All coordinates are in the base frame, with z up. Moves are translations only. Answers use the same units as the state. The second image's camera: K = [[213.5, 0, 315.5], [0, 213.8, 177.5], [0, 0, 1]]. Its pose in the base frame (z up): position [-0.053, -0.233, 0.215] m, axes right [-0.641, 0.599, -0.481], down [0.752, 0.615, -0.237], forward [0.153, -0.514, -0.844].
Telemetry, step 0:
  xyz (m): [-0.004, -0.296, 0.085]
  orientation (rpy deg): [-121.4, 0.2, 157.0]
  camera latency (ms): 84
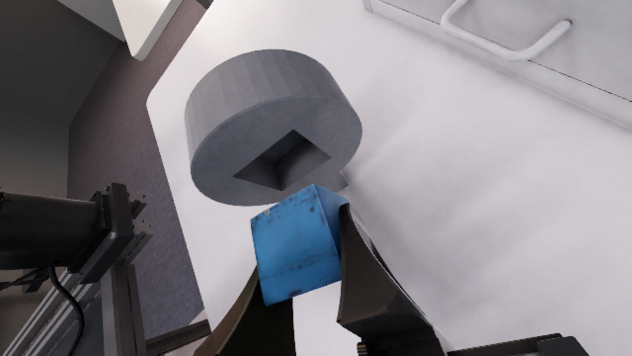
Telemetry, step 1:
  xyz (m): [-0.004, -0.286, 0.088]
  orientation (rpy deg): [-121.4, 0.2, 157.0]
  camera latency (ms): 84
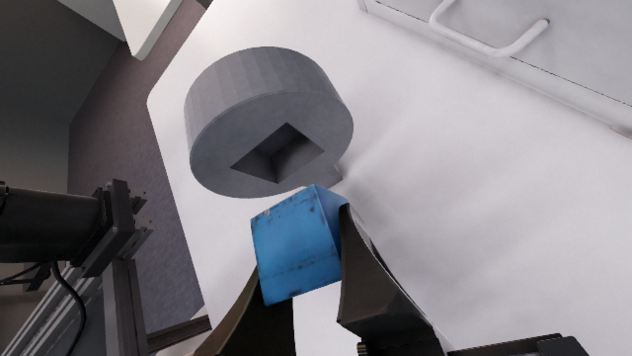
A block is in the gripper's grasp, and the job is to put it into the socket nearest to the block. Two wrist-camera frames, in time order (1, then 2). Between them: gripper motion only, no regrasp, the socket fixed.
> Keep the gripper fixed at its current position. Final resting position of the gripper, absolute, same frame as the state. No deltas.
[-0.004, -0.286, 0.088]
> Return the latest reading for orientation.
[-121.4, 0.2, 157.0]
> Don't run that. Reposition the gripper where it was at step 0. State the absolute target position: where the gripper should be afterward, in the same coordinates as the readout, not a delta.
[-0.004, -0.296, 0.085]
